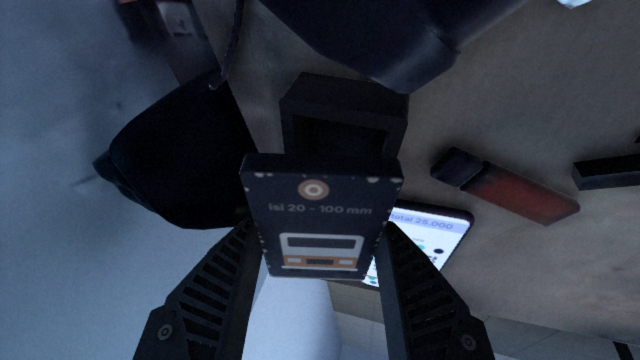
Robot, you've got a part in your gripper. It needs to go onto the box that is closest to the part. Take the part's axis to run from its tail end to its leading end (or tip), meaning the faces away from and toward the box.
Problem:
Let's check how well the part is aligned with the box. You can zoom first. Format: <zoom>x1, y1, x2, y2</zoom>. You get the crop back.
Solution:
<zoom>130, 0, 490, 360</zoom>
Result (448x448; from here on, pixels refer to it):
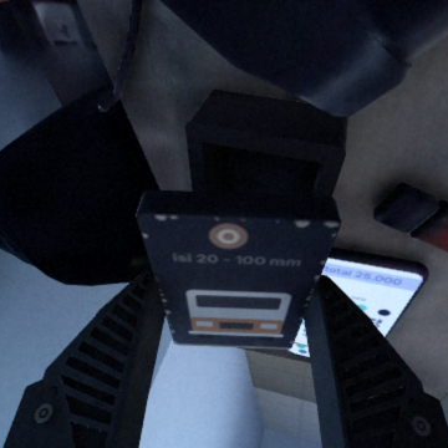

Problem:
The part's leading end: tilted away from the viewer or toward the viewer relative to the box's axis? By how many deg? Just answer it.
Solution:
away, 3 deg

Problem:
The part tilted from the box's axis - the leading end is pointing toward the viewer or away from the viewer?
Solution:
away

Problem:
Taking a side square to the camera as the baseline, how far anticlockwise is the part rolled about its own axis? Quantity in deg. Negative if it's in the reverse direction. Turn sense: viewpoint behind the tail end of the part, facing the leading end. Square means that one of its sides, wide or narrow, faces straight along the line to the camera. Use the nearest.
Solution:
0

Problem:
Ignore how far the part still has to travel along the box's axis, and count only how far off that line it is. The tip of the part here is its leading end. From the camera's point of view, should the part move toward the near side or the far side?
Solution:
Toward the near side.

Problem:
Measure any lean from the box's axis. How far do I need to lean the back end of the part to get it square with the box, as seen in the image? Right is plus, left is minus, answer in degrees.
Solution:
-14°

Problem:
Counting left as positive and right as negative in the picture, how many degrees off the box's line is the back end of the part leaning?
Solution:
-14°
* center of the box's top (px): (254, 223)
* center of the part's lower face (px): (235, 279)
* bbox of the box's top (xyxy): [183, 119, 349, 291]
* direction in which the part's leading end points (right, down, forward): [0.03, -0.73, 0.68]
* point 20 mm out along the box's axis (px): (243, 257)
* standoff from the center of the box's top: 30.2 mm
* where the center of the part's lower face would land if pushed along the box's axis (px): (252, 227)
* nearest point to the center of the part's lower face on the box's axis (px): (236, 276)
